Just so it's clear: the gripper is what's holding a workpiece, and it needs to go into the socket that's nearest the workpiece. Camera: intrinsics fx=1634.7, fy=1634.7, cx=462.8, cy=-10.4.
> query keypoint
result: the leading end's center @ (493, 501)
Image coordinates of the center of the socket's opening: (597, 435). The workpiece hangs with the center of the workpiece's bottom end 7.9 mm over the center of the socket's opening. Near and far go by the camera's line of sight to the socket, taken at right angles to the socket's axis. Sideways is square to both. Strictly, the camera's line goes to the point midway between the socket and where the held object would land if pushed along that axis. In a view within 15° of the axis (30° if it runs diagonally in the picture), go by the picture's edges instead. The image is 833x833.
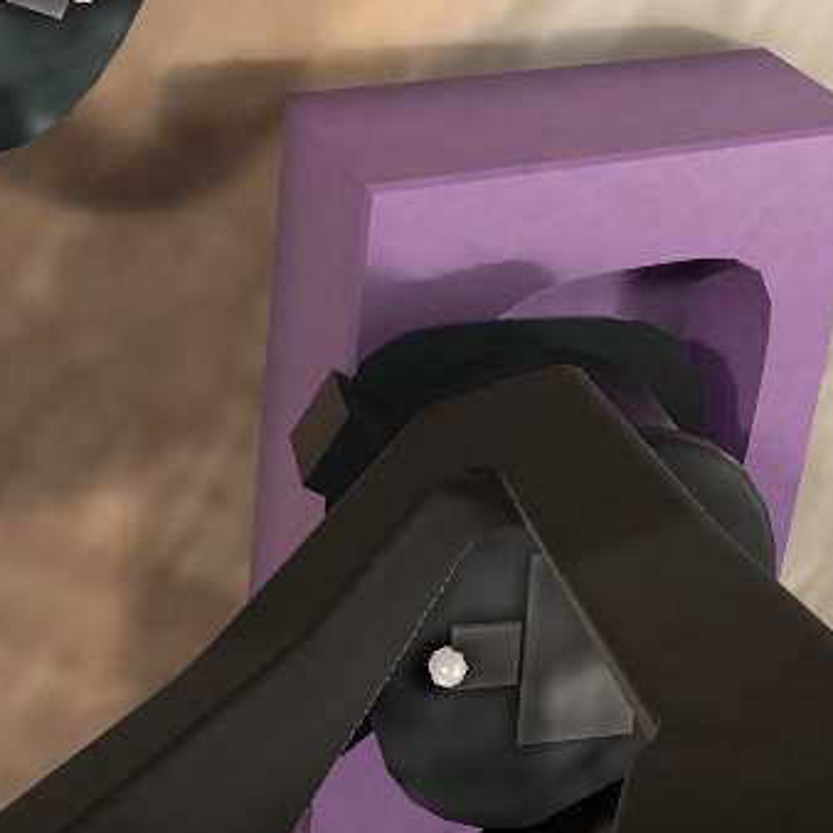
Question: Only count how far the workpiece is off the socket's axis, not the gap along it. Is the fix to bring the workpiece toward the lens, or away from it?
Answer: Away from the lens, 11 mm.
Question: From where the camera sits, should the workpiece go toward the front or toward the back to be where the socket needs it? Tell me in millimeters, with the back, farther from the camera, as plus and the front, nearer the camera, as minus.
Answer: +11 mm
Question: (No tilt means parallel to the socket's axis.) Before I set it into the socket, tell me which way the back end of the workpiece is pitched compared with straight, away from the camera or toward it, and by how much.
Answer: Toward the camera by 15°
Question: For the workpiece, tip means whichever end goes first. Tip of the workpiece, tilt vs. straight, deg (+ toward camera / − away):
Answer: -15°
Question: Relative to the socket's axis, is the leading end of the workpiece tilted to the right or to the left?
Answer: Right
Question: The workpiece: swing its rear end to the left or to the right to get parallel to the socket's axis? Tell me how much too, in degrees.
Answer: Right, 6 deg
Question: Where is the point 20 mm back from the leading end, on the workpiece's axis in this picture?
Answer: (556, 636)
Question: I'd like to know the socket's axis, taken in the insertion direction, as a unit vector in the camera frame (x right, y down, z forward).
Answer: [-0.44, -0.35, 0.83]
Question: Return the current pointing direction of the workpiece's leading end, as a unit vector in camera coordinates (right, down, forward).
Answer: [-0.23, -0.23, 0.95]
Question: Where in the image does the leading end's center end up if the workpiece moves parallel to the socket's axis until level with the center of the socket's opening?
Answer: (455, 449)
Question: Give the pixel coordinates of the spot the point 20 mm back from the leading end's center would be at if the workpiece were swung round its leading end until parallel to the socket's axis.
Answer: (608, 655)
